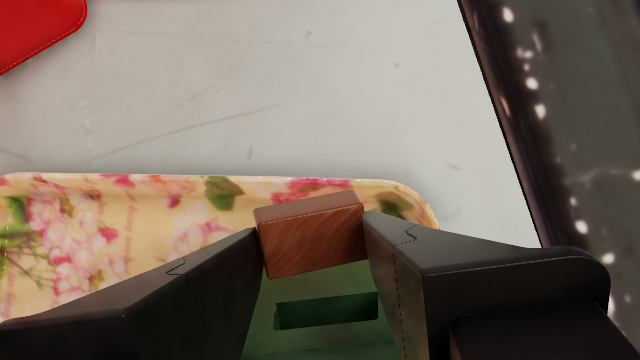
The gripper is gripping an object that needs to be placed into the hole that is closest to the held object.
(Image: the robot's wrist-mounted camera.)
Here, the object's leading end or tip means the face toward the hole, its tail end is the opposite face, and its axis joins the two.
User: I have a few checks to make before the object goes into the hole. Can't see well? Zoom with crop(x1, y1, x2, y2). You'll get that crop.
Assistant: crop(200, 150, 410, 360)
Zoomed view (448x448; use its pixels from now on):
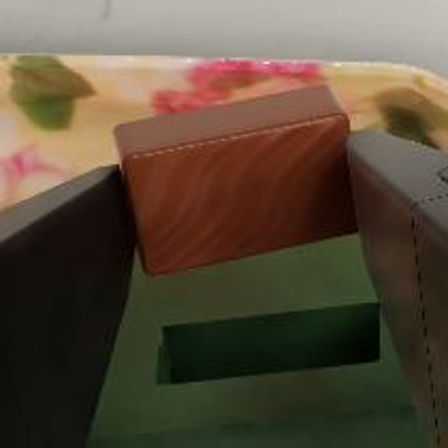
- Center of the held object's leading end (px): [251, 245]
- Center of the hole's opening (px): [267, 342]
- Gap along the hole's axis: 18 mm
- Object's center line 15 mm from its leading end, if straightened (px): [235, 156]
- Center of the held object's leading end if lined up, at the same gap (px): [250, 244]
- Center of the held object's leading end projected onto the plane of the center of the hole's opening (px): [268, 343]

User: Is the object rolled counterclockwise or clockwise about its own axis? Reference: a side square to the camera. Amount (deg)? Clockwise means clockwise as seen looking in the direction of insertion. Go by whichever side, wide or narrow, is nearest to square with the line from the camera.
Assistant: 5 degrees counterclockwise

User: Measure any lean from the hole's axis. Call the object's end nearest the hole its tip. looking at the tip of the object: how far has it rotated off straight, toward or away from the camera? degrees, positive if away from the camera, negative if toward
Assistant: -5°

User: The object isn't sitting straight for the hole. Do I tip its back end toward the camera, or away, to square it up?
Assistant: Toward

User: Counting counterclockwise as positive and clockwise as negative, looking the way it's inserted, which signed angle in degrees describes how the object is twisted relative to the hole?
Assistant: 12°

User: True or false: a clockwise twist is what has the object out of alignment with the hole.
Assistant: False

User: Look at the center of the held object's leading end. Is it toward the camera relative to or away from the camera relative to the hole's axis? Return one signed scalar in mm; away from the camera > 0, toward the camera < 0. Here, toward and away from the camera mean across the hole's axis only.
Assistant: 0

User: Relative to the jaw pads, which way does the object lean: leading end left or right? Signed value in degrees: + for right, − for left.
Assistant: 0

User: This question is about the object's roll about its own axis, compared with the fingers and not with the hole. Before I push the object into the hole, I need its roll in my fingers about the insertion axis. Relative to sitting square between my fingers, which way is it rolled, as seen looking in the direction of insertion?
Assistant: Counterclockwise
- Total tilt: 5 degrees
